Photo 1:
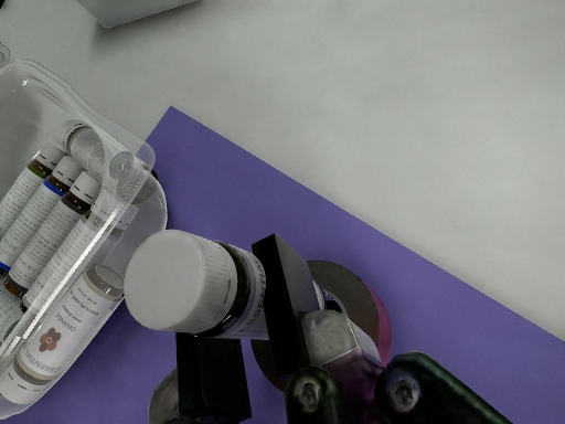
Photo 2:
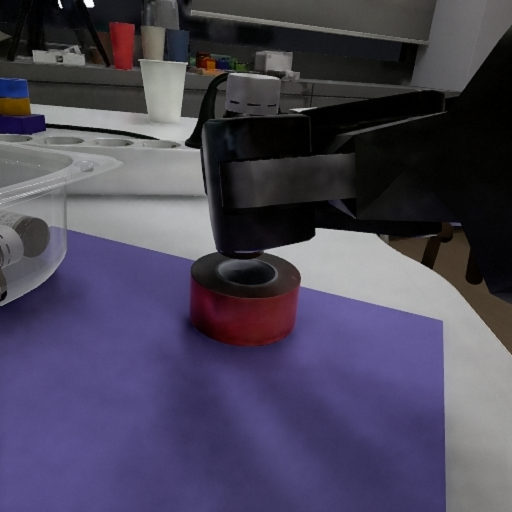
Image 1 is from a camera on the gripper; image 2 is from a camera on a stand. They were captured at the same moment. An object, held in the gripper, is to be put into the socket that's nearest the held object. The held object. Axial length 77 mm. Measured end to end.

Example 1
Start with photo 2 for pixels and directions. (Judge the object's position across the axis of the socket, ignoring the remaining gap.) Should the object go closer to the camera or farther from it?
Closer
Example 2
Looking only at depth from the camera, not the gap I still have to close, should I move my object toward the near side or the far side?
Toward the near side.
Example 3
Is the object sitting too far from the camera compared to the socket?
Yes
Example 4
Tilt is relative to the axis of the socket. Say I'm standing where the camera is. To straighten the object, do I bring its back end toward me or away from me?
Away
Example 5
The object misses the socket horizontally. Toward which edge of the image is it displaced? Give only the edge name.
left
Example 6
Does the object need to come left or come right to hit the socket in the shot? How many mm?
Right, 4.3 mm
